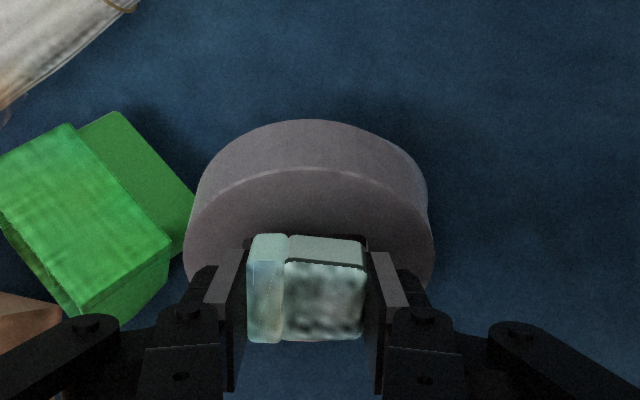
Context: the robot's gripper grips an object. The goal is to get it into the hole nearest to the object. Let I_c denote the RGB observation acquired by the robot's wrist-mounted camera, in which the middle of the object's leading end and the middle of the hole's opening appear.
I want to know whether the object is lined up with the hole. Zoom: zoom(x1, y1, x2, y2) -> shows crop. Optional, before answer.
zoom(180, 110, 420, 350)
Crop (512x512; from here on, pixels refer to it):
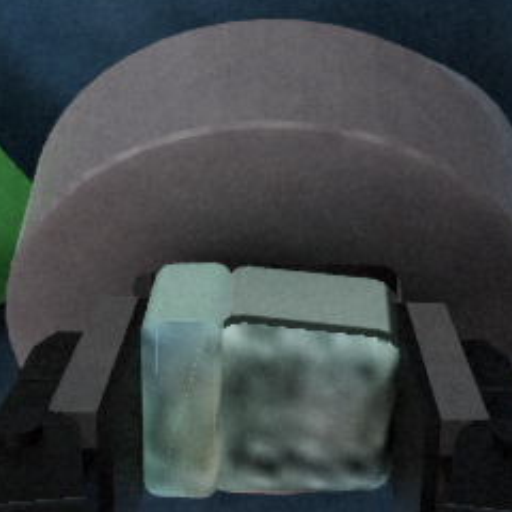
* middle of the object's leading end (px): [273, 344]
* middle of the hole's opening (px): [274, 337]
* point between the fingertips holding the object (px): [270, 387]
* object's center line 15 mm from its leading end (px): [272, 396]
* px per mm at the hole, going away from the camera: 4.7
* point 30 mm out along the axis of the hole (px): [271, 510]
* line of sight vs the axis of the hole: 47°
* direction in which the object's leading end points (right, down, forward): [-0.01, -0.32, 0.95]
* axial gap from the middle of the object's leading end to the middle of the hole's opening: 6.8 mm
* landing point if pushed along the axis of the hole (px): [273, 309]
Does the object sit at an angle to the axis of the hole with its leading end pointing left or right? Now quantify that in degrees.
0°
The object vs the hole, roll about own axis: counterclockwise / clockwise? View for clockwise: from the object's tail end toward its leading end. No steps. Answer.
clockwise
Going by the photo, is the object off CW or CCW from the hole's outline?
It's off 8° CW.
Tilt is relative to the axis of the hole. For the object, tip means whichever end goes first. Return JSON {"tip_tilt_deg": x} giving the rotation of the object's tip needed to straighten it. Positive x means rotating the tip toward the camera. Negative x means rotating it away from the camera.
{"tip_tilt_deg": 21}
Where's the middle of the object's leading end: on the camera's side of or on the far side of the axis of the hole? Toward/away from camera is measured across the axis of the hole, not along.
camera's side
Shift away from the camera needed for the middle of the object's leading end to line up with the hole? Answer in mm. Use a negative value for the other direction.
5.9
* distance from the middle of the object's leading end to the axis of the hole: 5.9 mm
